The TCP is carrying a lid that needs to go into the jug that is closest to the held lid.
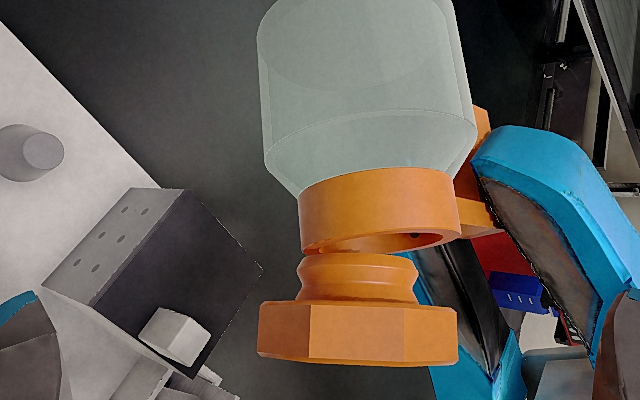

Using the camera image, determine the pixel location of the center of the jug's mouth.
[380, 245]

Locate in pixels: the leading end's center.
[356, 261]

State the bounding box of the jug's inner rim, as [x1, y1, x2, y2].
[318, 232, 443, 255]

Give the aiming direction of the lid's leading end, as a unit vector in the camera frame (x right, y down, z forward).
[0.04, -0.96, 0.27]

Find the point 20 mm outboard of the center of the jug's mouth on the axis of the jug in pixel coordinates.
[390, 326]

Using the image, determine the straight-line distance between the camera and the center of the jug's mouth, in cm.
11.8 cm

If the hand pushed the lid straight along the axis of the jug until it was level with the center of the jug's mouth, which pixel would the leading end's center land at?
[355, 247]

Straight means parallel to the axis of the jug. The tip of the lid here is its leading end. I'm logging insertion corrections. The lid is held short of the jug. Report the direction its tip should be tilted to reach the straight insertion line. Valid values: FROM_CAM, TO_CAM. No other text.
TO_CAM

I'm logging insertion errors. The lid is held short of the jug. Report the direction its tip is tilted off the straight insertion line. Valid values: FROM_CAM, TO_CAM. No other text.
FROM_CAM

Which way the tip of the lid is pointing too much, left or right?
It points too much to the right.

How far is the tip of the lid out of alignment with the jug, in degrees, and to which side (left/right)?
7 degrees, right

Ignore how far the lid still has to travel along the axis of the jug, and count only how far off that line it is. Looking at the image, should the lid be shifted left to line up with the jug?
No

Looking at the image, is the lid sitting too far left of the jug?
Yes
